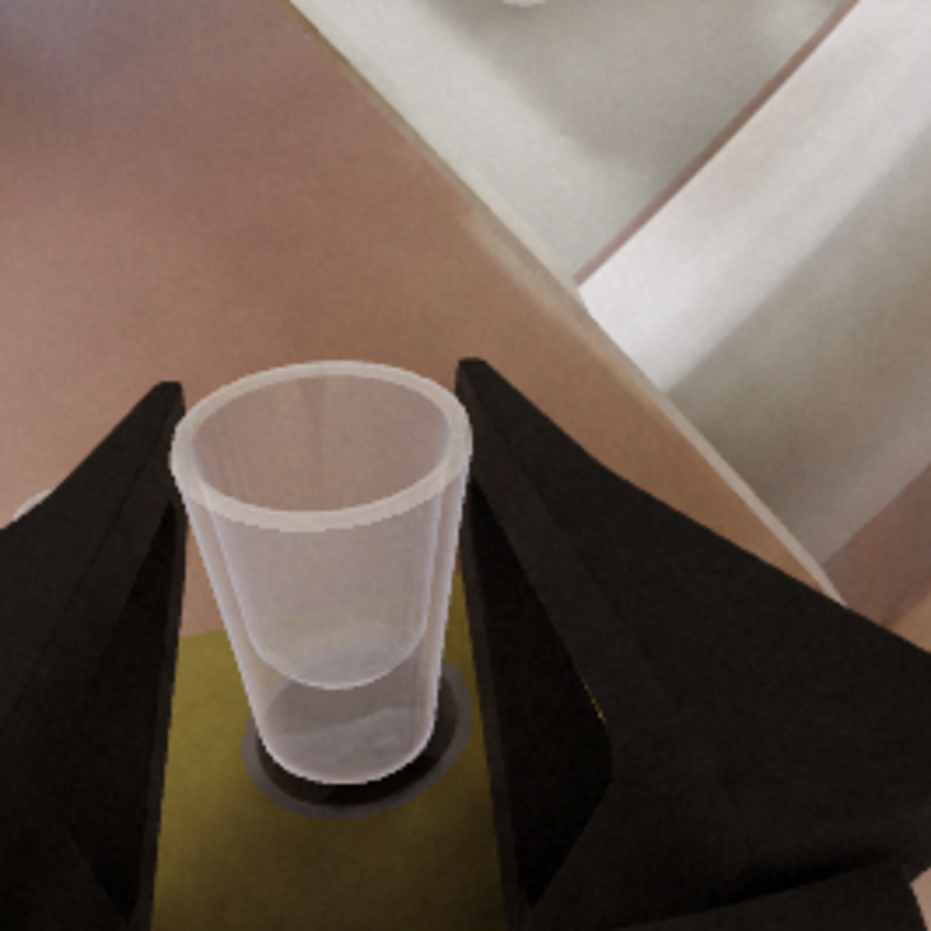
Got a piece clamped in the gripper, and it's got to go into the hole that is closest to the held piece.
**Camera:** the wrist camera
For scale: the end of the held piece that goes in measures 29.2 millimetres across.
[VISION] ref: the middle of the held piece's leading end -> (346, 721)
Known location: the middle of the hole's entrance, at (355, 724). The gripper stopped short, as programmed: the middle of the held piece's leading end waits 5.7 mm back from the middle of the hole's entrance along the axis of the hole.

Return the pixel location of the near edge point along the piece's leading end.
(373, 783)

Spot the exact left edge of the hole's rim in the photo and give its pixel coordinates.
(259, 760)

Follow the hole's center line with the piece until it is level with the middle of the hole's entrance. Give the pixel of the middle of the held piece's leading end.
(356, 743)

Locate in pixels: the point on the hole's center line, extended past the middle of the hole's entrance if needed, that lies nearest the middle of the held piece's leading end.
(346, 702)

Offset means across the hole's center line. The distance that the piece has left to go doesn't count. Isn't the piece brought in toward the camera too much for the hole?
Yes

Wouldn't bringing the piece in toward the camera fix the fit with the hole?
No

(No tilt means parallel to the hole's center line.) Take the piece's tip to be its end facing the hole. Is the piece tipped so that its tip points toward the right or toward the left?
Its tip points toward the left.

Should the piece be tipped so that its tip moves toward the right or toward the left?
Its tip should move toward the right.

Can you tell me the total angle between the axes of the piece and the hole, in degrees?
11°
